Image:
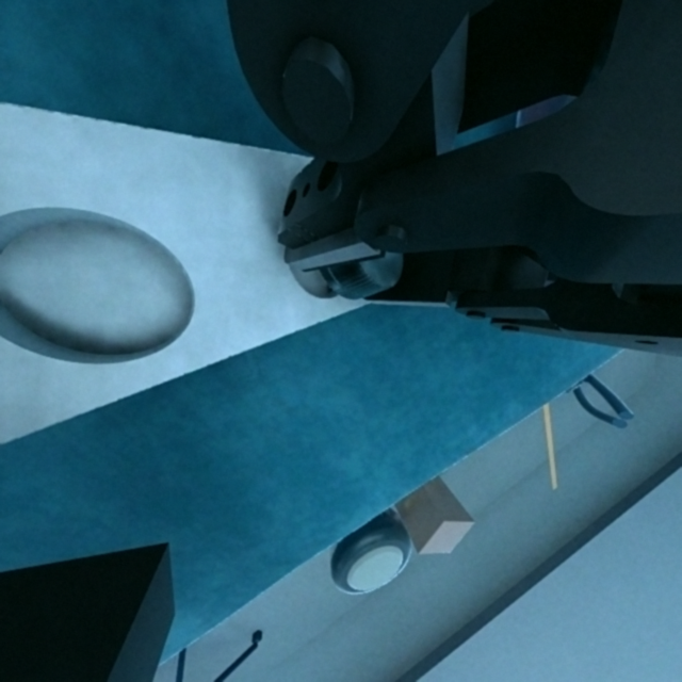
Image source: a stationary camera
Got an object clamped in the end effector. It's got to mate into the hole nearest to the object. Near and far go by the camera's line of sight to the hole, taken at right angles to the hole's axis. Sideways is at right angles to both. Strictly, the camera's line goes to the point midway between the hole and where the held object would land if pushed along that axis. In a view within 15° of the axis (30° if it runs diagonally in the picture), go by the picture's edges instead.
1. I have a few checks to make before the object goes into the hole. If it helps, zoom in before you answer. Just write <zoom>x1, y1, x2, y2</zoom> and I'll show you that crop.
<zoom>210, 170, 390, 350</zoom>
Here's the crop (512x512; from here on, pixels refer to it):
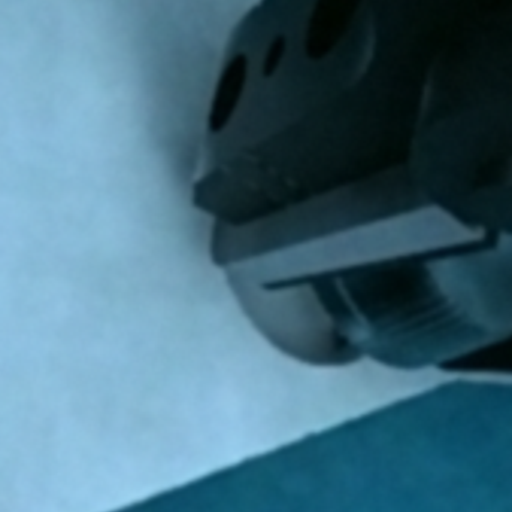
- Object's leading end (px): (387,254)
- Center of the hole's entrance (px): (327,245)
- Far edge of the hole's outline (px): (410,225)
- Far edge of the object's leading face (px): (451,240)
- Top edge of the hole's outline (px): (294,109)
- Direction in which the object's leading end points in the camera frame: [-0.69, 0.09, 0.72]
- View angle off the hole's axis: 37°
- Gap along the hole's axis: 6.3 mm
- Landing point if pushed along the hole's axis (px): (358,261)
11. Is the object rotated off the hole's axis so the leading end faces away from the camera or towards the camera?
Towards
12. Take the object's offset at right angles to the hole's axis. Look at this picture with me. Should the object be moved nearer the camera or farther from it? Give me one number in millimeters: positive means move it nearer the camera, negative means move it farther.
+4.8 mm
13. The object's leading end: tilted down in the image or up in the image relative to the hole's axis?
Down
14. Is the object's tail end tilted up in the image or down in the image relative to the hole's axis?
Up
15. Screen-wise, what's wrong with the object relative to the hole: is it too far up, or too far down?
It's too far down on the screen.
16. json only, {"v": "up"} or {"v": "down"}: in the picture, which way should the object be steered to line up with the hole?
{"v": "up"}
